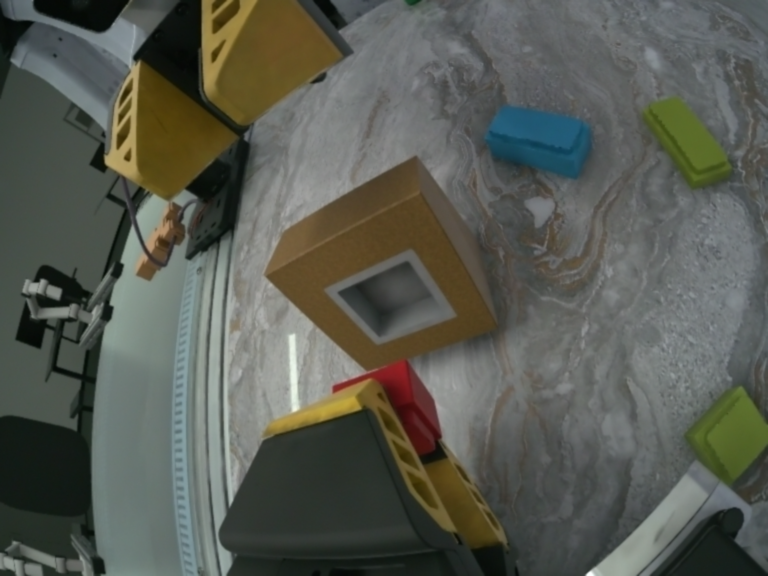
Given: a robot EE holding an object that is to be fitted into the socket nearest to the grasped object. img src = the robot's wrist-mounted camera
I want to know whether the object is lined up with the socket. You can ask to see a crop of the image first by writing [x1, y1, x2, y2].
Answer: [280, 210, 520, 450]
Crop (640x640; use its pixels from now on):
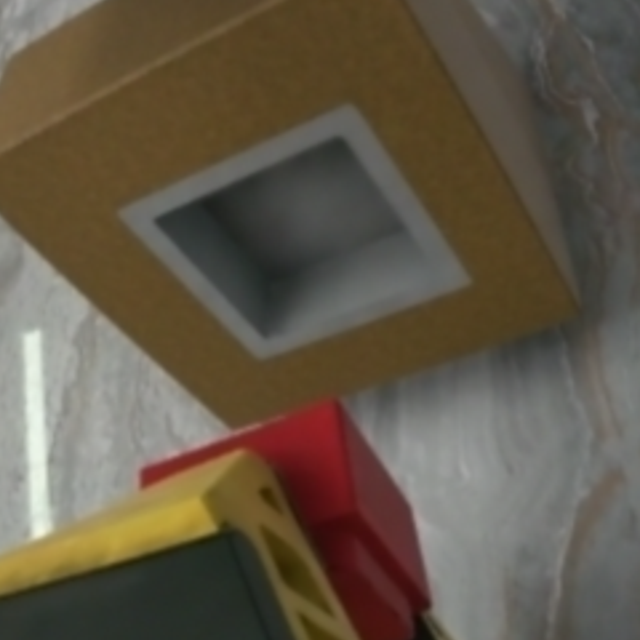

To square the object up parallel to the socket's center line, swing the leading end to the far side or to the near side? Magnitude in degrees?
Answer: Near side, 6°

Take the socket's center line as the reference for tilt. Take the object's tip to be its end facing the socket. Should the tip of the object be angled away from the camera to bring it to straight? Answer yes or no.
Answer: no

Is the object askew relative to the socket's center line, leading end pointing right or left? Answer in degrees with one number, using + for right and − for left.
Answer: -7

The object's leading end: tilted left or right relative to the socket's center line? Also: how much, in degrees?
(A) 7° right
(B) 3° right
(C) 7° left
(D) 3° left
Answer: C

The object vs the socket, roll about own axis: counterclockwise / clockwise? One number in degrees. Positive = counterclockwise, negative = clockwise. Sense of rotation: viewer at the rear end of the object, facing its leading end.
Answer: -6

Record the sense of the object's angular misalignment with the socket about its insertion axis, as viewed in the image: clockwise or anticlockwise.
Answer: clockwise

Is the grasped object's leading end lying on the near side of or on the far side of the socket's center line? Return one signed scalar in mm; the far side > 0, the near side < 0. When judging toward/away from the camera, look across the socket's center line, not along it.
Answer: 14

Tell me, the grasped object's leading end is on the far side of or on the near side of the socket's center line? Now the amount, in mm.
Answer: Far side, 14 mm

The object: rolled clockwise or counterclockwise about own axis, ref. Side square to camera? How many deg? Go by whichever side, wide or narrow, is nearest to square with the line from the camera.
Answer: Counterclockwise, 22°
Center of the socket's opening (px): [299, 249]
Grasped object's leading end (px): [281, 491]
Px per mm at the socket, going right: 6.0
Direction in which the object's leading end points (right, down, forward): [-0.08, -0.59, 0.81]
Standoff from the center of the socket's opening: 38 mm
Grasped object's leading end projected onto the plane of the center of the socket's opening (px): [290, 306]
